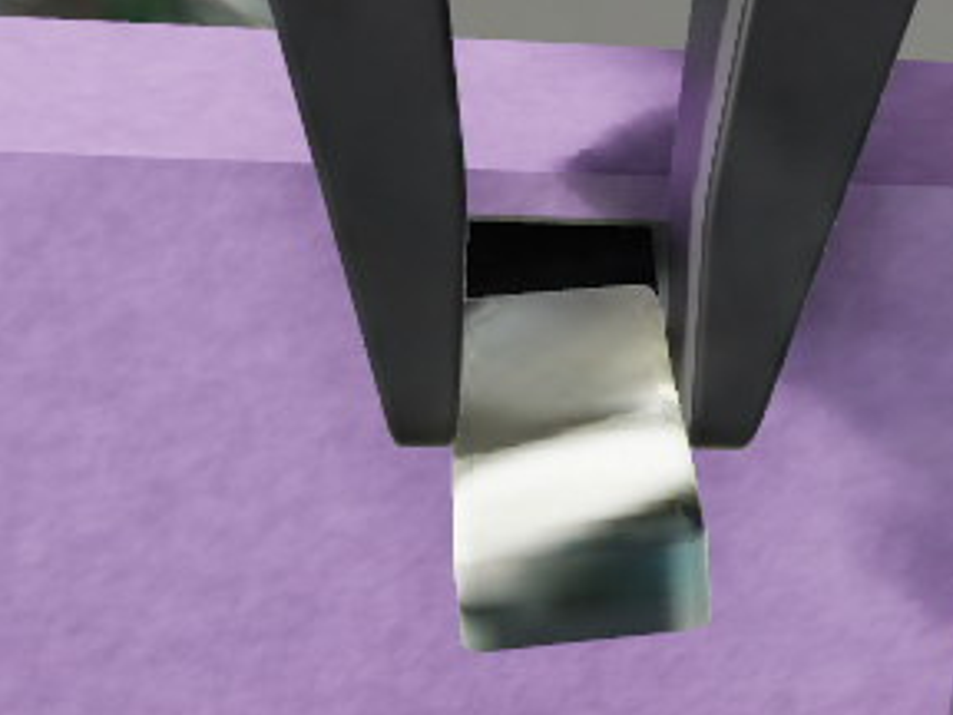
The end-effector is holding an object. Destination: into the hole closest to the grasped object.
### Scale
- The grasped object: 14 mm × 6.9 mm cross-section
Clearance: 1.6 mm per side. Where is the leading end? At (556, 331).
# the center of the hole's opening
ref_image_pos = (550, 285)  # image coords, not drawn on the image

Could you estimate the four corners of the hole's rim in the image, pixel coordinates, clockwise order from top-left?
(431, 219), (673, 227), (664, 348), (428, 342)
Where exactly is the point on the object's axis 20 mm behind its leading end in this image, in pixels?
(572, 472)
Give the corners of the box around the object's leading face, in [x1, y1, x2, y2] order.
[449, 277, 660, 384]
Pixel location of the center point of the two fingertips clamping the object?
(588, 438)
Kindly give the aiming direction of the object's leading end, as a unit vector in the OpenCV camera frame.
[-0.17, -0.39, 0.91]
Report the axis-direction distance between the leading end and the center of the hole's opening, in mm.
9
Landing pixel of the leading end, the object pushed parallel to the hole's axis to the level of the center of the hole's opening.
(555, 267)
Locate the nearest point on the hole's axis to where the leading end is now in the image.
(552, 349)
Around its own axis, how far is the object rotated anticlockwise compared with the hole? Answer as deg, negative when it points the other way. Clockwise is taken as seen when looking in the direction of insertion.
6
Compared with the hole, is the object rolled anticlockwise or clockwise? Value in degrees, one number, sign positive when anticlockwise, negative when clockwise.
6
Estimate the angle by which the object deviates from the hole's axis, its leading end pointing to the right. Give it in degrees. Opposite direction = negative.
-2
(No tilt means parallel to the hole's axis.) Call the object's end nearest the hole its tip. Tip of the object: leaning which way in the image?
Left
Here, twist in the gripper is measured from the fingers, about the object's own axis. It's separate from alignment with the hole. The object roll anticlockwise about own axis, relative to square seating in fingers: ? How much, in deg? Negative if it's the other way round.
7
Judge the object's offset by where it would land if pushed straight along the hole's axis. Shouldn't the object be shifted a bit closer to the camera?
No
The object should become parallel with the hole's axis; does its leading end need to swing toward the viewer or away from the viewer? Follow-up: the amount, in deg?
5° toward
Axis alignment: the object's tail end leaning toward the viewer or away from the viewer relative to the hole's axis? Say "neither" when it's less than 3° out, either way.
Toward
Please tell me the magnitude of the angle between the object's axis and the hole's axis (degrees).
5
